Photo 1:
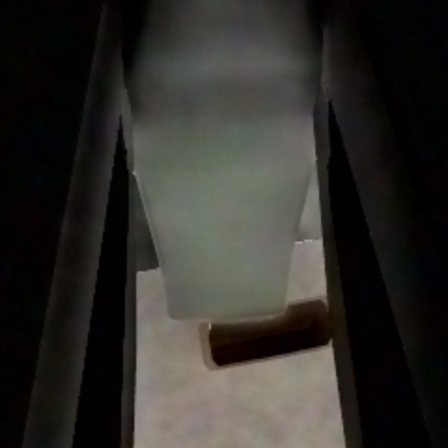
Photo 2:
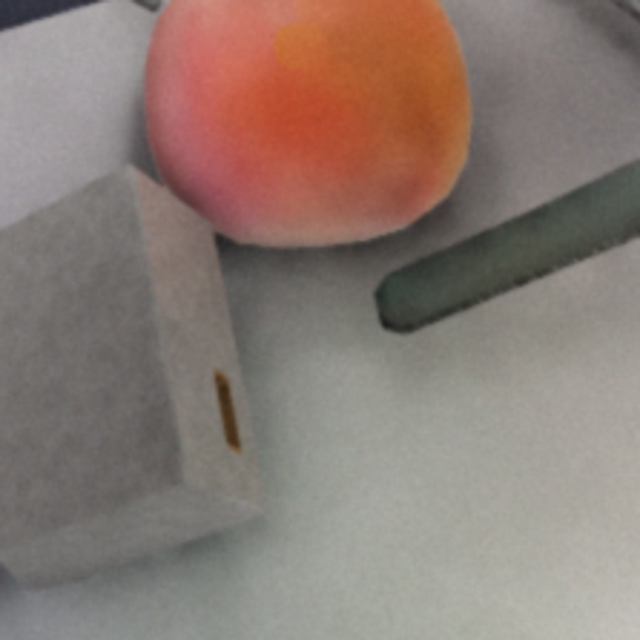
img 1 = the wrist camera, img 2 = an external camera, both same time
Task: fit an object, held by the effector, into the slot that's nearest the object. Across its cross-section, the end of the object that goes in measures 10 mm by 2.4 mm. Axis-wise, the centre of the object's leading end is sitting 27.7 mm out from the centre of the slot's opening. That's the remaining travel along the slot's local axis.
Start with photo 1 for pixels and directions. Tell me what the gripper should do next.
Roll the object 7.4° counterclockwise, as seen from its tail end. Move the object 4.9 mm right and 1.9 mm toward the top of the picture. Then slide it straight in.
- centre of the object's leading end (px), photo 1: (226, 307)
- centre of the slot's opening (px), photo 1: (269, 332)
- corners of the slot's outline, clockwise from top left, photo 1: (206, 321), (325, 298), (333, 344), (213, 368)
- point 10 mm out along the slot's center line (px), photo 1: (274, 316)
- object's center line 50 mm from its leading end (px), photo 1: (224, 182)
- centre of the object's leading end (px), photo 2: (380, 311)
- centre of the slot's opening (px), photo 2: (227, 410)
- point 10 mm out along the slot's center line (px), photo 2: (284, 388)
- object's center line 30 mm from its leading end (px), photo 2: (579, 222)
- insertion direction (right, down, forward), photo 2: [-0.84, 0.35, 0.41]
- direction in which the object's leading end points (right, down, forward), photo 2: [-0.84, 0.37, 0.39]
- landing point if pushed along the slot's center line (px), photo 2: (218, 378)
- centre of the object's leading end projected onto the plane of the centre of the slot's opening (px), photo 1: (218, 354)

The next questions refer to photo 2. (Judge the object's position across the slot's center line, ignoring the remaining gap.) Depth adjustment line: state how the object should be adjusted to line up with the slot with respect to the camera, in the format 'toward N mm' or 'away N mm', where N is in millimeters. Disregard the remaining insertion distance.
toward 1.4 mm

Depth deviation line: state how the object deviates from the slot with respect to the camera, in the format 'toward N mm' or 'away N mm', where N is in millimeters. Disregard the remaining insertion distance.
away 1.4 mm

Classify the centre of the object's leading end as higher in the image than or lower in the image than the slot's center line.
higher
